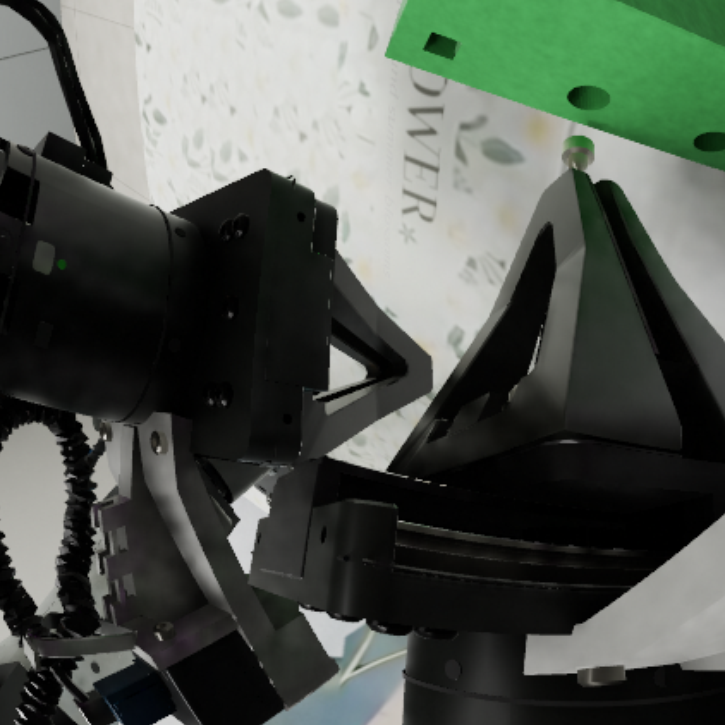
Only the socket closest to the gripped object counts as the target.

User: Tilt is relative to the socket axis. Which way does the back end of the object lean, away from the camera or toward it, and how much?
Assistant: Toward the camera, 12.9 degrees.

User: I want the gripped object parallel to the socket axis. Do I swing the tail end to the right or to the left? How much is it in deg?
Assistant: 3.1° left

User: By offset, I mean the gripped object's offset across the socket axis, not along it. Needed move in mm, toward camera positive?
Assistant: 9.4 mm

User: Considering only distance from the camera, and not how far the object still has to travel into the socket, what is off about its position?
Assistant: It is too far from the camera

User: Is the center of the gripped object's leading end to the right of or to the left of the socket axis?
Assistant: left

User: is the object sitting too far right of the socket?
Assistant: no

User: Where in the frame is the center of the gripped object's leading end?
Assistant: [578, 146]

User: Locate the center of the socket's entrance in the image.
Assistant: [588, 98]

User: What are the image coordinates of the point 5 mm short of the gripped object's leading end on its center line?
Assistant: [577, 160]

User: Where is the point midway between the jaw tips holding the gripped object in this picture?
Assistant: [581, 187]

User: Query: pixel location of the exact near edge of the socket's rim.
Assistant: [589, 85]

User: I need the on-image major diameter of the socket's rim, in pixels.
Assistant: 43

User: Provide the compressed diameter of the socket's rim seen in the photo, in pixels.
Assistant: 25

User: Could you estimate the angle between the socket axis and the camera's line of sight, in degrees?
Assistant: 55.5

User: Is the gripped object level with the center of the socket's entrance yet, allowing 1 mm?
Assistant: no

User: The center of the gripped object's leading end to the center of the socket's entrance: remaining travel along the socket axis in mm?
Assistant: 8.9 mm

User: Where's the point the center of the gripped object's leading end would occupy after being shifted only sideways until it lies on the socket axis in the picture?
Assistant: [586, 127]

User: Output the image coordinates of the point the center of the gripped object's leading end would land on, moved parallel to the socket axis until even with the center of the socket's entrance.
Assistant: [580, 117]

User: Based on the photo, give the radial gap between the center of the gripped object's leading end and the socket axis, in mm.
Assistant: 9.5
